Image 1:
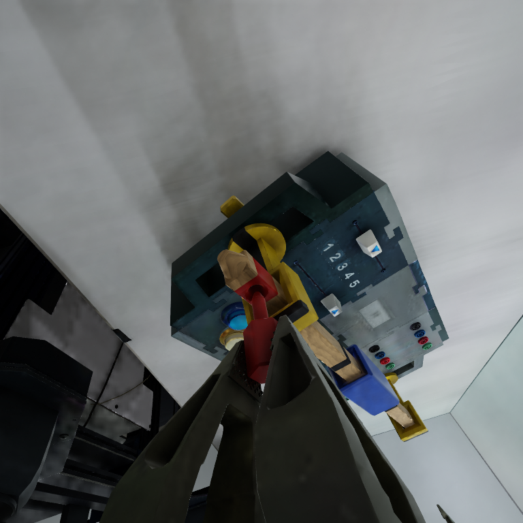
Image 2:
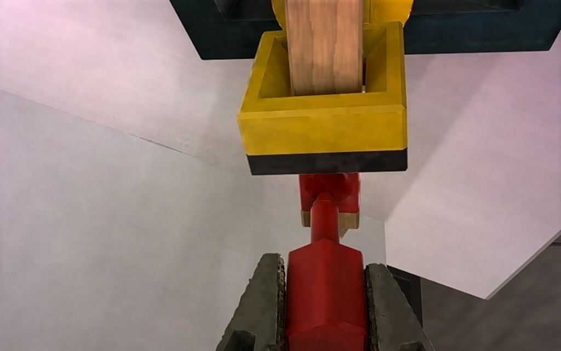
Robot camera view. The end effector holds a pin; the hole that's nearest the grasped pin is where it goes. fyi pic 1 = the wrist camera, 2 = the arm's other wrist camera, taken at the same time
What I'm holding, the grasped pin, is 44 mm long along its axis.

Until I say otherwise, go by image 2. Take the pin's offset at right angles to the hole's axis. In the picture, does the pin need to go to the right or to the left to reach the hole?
It needs to go to the right.
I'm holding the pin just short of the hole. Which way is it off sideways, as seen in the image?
Left.
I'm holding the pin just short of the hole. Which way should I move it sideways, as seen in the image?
Right.
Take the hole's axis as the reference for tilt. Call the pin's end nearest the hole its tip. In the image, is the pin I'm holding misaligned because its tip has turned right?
No
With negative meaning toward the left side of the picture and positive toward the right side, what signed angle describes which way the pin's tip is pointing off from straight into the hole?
-5°
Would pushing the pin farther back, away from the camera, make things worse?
Yes
